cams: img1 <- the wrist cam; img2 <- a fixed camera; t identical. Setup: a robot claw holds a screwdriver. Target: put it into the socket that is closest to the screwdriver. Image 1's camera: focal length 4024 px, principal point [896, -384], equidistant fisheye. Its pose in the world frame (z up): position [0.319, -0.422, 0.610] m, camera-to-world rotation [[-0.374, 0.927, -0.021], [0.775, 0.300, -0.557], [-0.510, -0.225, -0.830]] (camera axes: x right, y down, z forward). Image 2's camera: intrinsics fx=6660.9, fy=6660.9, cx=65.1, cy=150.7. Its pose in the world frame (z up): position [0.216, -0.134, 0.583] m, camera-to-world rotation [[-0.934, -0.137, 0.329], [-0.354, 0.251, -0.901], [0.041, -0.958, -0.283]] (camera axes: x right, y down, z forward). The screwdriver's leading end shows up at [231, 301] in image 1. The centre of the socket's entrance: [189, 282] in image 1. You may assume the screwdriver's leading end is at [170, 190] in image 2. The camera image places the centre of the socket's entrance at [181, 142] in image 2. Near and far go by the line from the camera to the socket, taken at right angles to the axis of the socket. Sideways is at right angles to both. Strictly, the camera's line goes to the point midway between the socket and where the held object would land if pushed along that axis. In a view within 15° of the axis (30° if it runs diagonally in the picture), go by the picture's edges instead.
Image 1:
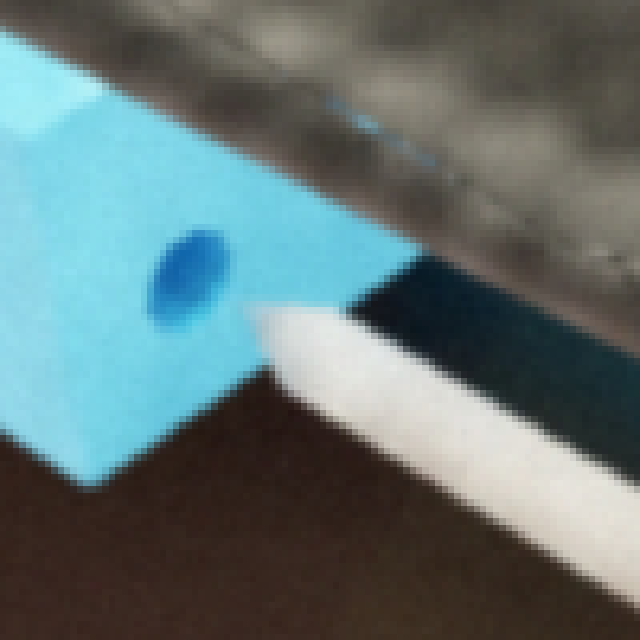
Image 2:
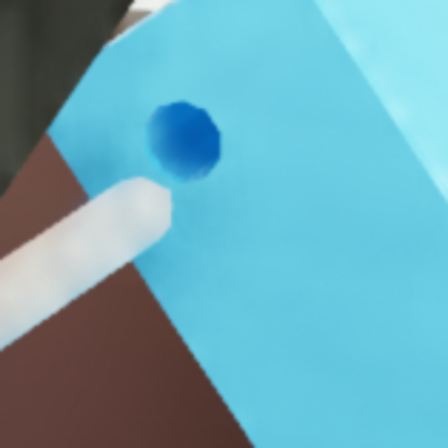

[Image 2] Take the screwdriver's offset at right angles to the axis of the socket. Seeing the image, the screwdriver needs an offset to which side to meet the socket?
The right

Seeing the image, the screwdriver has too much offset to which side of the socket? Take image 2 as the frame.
The left

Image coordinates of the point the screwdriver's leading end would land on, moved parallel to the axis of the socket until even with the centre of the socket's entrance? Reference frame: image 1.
[229, 299]

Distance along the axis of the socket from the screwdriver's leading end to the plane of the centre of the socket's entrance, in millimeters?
0.1 mm

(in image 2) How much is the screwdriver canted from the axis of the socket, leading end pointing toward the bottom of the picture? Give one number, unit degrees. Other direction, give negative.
1

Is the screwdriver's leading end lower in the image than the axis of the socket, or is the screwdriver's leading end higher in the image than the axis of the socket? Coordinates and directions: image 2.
lower

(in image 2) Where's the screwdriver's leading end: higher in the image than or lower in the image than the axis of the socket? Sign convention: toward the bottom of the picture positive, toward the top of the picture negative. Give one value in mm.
3.5

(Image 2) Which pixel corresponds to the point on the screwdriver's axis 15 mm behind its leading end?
[93, 242]

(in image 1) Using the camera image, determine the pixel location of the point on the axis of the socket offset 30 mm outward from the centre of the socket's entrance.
[622, 535]

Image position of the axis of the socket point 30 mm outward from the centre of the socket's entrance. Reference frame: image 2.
[26, 257]

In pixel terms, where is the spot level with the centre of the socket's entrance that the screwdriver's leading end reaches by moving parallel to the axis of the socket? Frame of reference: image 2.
[171, 189]
